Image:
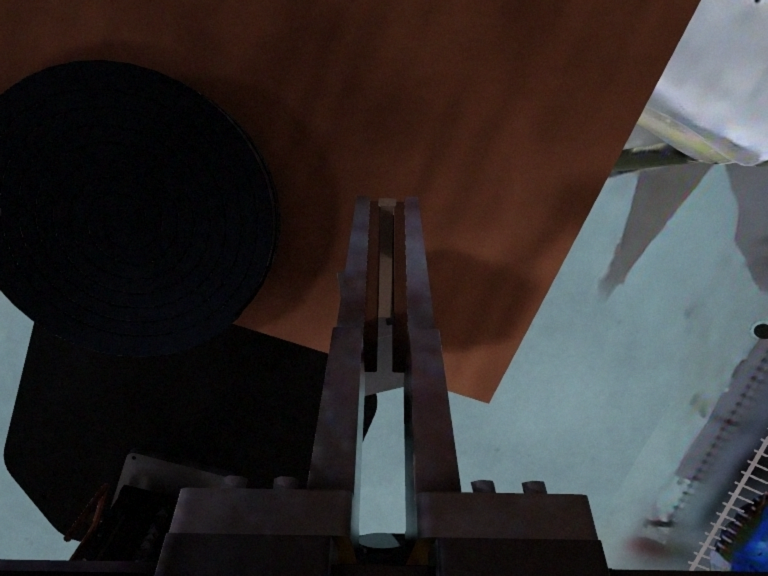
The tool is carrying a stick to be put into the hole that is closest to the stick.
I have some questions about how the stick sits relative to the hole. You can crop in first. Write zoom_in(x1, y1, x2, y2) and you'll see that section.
zoom_in(350, 240, 450, 340)
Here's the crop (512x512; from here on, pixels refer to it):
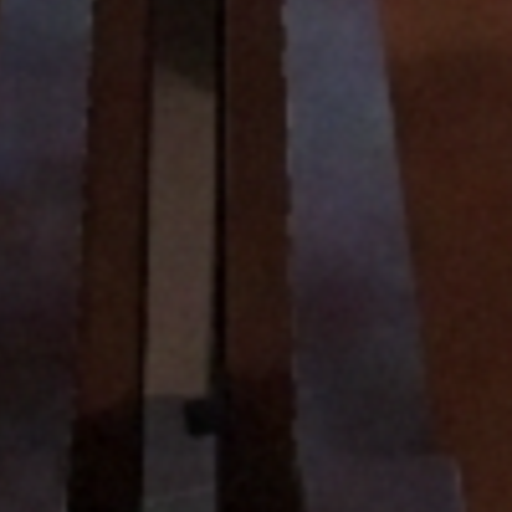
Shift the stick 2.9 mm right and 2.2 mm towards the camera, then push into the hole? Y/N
No. Swing the stick's tail end 7.0° left and 9.1° away from the camera, pivoting on its leading end. Roll it 12.8° counterclockwise, as seen from its tail end. Then make that move, and push it straight in.
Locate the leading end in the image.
(176, 379)
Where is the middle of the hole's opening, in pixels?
(222, 412)
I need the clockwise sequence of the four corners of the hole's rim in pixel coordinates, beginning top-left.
(180, 403), (254, 386), (264, 422), (189, 439)
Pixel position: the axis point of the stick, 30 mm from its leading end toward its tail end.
(183, 119)
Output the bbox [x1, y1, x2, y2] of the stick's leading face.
[142, 361, 210, 396]
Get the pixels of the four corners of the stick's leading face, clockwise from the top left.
(143, 361), (210, 363), (209, 396), (142, 394)
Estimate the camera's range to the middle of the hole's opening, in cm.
16.8 cm
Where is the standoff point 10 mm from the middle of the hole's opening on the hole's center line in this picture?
(206, 321)
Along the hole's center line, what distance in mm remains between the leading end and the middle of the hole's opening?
2.2 mm
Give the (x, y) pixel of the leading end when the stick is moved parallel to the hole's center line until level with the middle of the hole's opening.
(180, 398)
